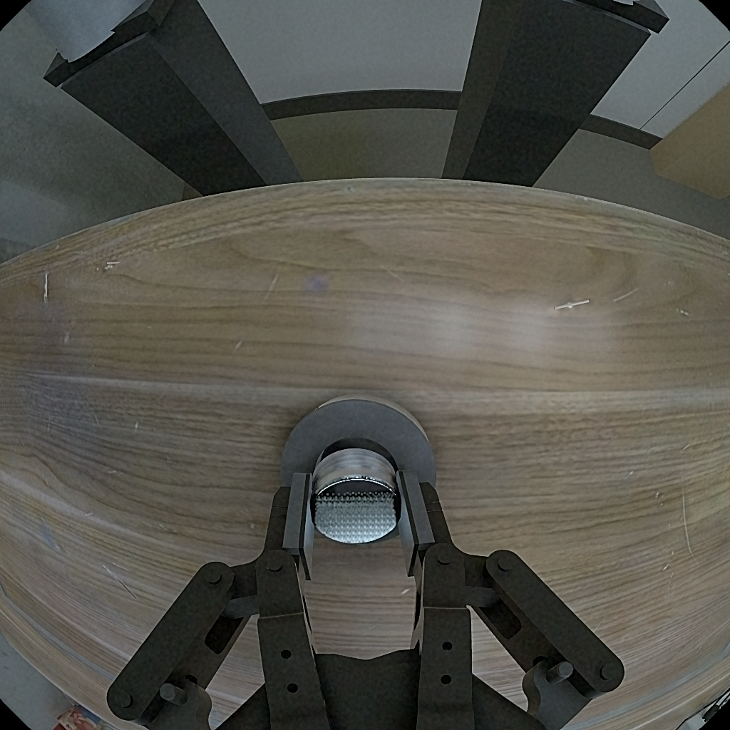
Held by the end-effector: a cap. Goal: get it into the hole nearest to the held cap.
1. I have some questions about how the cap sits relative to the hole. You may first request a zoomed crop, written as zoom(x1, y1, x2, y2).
zoom(290, 400, 460, 570)
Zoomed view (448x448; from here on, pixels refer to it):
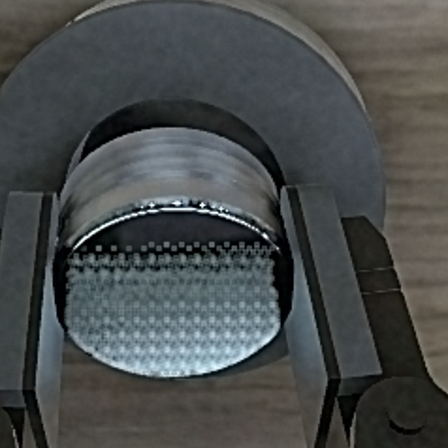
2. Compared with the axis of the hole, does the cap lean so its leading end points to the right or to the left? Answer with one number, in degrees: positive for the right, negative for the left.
-13
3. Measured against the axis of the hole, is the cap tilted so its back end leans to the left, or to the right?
Right
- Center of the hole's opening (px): x=174, y=205
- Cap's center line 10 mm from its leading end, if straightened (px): x=161, y=244
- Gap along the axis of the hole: 0.61 cm
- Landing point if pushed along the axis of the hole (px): x=173, y=206
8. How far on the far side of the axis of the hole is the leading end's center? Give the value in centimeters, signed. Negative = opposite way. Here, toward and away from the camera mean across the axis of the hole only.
0.03
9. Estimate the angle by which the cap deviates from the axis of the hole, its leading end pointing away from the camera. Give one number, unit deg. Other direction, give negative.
-13
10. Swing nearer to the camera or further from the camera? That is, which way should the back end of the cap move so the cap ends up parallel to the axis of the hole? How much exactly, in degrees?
13° nearer
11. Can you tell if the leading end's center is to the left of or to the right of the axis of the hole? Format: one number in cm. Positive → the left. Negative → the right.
0.01
